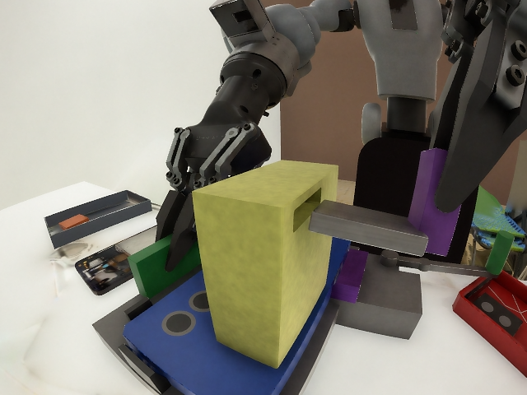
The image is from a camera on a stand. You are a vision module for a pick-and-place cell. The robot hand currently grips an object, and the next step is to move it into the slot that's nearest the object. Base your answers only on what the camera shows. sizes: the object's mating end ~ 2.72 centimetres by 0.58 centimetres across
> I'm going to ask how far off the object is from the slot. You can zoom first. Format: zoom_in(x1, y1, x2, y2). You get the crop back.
zoom_in(217, 20, 527, 330)
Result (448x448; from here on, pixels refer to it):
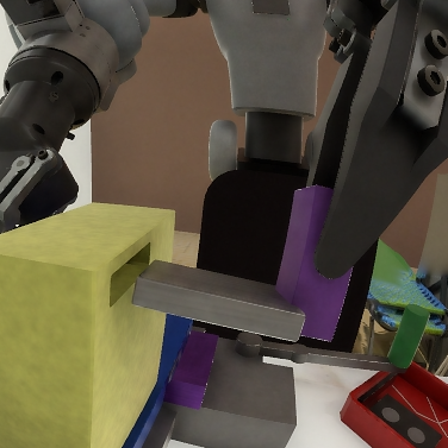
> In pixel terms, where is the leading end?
(143, 278)
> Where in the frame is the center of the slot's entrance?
(133, 270)
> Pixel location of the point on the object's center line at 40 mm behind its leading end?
(309, 315)
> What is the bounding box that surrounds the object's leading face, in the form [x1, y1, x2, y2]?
[129, 258, 153, 305]
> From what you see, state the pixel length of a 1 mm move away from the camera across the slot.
1.2
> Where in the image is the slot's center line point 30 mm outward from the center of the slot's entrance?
(261, 291)
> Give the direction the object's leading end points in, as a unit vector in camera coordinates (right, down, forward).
[-0.92, -0.21, 0.34]
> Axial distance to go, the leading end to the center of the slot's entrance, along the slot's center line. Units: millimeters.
3.4 mm
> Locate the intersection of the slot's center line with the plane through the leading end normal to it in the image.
(147, 272)
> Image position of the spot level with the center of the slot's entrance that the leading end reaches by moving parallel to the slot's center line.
(129, 275)
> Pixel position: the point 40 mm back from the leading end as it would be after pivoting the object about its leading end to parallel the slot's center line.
(318, 307)
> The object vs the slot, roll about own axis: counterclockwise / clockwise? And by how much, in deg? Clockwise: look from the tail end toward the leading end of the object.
Clockwise, 11°
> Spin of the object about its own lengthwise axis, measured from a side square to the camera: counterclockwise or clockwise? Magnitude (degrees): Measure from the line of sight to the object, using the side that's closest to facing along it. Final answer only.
Counterclockwise, 12°
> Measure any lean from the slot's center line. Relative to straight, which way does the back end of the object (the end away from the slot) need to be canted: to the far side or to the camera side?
Camera side
